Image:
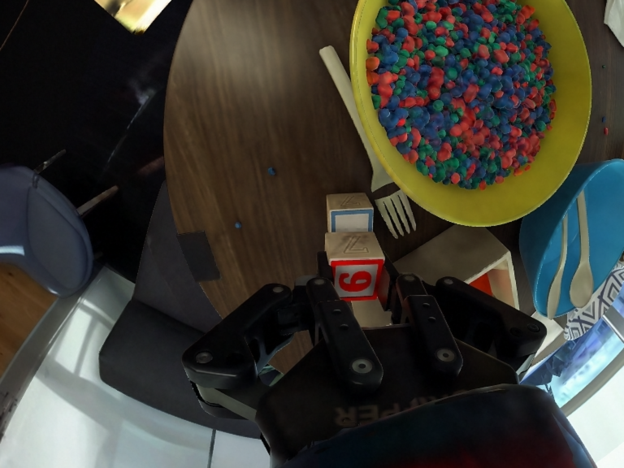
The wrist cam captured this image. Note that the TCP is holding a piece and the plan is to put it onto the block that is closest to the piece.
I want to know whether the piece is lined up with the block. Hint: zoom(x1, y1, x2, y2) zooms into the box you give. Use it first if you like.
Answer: zoom(290, 200, 400, 310)
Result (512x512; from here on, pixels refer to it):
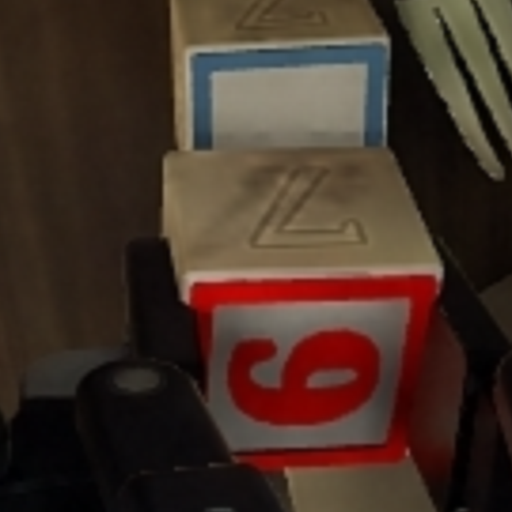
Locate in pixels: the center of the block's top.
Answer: (289, 138)
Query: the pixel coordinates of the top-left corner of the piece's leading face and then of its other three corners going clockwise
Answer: (162, 147), (390, 143), (367, 326), (157, 333)
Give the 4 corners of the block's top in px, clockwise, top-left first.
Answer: (190, 55), (388, 43), (379, 213), (195, 227)
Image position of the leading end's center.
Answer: (270, 242)
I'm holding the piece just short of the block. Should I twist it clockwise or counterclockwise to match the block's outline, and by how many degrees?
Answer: Counterclockwise, 3 degrees.
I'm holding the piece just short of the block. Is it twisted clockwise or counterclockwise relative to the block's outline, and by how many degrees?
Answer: Clockwise, 3 degrees.
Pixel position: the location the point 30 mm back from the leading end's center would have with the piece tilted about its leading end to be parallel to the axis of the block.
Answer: (307, 379)
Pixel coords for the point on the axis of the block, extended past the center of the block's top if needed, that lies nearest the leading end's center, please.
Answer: (311, 201)
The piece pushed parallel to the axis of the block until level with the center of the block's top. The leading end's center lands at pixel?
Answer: (252, 176)
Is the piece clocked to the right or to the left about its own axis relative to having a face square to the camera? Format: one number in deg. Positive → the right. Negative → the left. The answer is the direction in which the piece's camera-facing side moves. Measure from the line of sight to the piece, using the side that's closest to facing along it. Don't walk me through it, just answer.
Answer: 16
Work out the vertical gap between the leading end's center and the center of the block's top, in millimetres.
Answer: 18.0 mm
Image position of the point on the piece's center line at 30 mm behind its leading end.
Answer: (306, 379)
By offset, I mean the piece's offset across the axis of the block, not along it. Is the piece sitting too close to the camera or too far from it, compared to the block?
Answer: Too far
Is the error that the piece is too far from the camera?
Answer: Yes
